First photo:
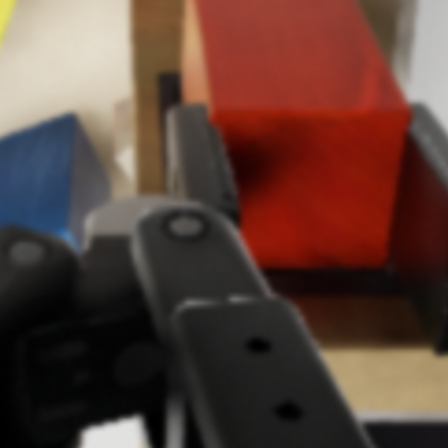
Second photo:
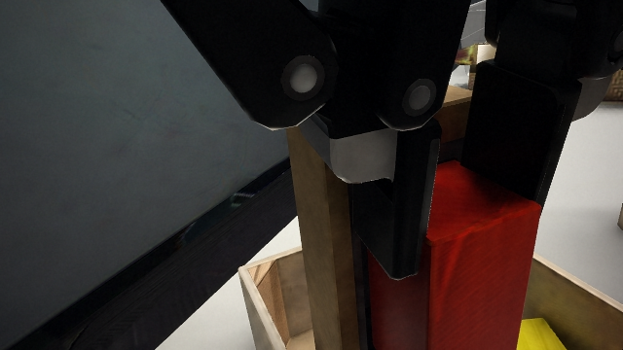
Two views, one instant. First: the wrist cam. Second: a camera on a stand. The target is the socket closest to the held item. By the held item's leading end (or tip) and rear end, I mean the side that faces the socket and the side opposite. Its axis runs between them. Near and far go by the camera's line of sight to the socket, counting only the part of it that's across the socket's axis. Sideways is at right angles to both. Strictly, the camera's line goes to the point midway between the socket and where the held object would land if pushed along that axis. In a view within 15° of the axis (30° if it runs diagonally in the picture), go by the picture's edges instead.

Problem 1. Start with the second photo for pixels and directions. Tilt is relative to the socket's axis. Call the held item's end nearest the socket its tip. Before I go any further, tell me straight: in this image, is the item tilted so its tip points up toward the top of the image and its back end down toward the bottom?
Yes
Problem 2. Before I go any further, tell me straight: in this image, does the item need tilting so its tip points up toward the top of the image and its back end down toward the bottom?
No
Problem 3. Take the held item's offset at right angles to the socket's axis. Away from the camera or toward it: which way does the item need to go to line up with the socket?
away
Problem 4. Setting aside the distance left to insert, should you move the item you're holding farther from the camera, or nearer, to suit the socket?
Farther
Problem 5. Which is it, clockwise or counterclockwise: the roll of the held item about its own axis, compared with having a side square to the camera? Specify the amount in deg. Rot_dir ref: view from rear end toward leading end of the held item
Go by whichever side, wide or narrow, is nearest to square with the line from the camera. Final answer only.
clockwise, 35°
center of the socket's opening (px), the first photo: (267, 166)
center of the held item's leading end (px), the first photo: (271, 169)
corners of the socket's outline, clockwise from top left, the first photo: (171, 84), (328, 82), (393, 273), (188, 275)
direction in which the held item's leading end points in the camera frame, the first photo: [0.00, 0.88, 0.48]
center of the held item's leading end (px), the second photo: (409, 257)
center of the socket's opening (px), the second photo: (409, 261)
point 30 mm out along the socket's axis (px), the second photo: (484, 330)
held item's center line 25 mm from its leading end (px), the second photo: (468, 315)
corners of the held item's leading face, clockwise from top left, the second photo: (361, 184), (455, 158), (445, 312), (370, 343)
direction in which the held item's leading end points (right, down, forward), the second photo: [-0.36, -0.38, 0.85]
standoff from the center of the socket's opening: 0.7 mm
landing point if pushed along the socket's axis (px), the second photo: (408, 256)
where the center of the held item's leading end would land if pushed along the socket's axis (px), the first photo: (271, 172)
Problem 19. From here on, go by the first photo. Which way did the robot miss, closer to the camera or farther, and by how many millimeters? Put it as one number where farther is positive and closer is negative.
-1.8 mm
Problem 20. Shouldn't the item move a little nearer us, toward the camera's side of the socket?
No
